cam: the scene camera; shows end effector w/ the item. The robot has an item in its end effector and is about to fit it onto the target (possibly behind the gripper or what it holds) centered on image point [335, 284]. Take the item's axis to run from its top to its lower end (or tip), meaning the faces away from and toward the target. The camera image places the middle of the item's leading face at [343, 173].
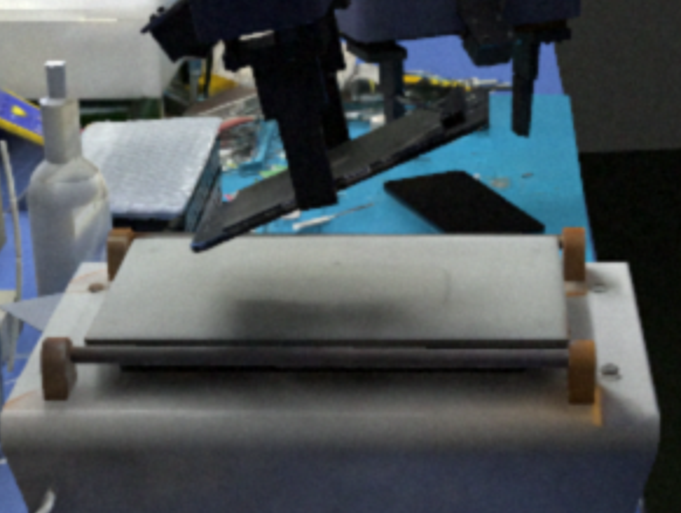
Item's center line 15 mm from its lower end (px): [327, 141]
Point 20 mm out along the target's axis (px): [334, 239]
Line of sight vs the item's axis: 78°
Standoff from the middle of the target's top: 5.28 cm
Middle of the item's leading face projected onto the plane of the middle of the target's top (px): [346, 293]
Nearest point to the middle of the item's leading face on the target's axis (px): [331, 165]
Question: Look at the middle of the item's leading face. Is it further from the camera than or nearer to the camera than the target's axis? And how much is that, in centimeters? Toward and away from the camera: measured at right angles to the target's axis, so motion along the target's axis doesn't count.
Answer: Can't tell exactly from this view: probably between 1.60 cm nearer and 0.50 cm nearer. I'd look again from closer, or from another side.
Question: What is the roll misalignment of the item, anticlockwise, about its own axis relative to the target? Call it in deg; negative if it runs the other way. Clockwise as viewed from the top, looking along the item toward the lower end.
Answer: 0
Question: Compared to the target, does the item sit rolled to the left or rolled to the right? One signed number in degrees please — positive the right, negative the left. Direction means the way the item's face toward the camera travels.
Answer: 0
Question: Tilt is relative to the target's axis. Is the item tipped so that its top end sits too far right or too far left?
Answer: left
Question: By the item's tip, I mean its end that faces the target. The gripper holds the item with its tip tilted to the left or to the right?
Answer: The tip is tilted to the right.
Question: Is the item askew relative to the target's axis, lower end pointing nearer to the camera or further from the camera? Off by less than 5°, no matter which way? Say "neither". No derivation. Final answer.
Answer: Nearer
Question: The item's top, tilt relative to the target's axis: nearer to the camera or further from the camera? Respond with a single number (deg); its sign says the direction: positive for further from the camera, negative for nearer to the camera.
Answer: 6
